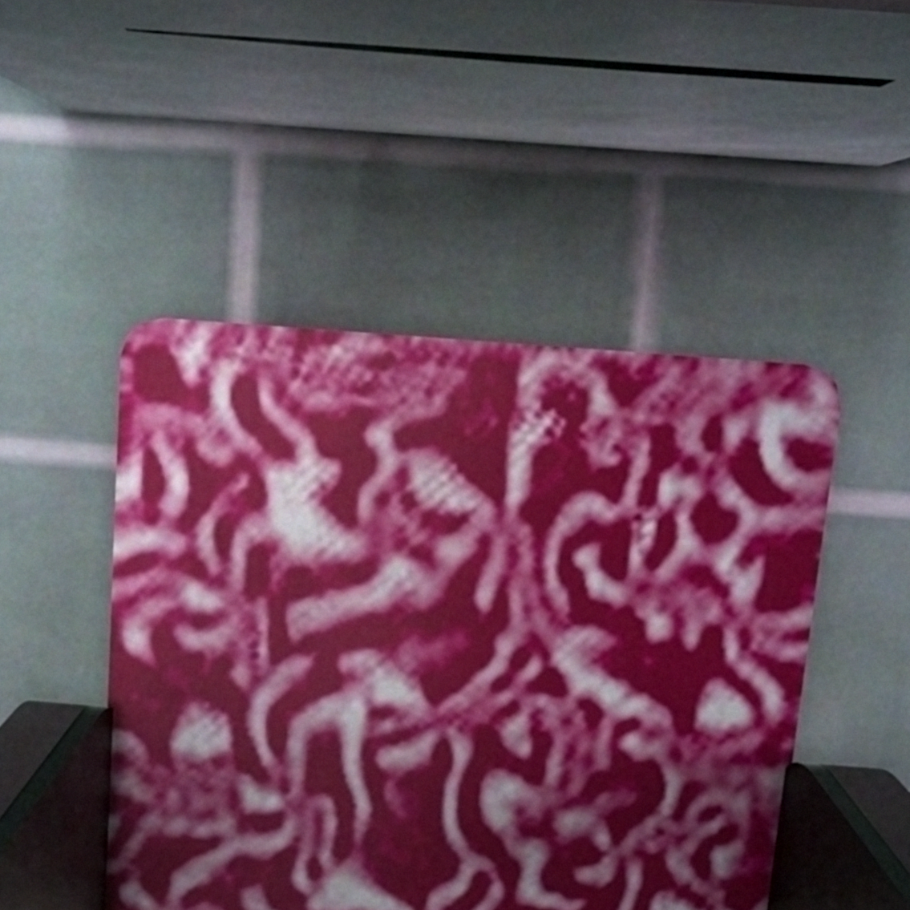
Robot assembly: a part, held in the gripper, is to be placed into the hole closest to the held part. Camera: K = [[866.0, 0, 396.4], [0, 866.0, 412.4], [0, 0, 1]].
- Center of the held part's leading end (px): (481, 340)
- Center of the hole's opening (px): (507, 58)
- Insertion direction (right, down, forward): [0.07, -0.99, -0.14]
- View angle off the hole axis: 75°
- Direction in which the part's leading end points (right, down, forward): [0.07, -0.99, -0.11]
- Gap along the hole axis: 21.5 mm
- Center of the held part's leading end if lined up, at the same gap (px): (483, 339)
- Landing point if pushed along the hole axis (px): (505, 52)
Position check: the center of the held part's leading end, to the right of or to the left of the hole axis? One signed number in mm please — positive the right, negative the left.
-0.2
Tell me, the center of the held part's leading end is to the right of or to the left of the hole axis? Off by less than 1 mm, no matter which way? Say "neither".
neither
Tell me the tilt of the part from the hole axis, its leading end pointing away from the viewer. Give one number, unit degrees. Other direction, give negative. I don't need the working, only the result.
+2
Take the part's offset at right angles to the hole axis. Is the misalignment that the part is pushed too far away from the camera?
No
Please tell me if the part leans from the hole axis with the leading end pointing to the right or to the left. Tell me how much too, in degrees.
0°
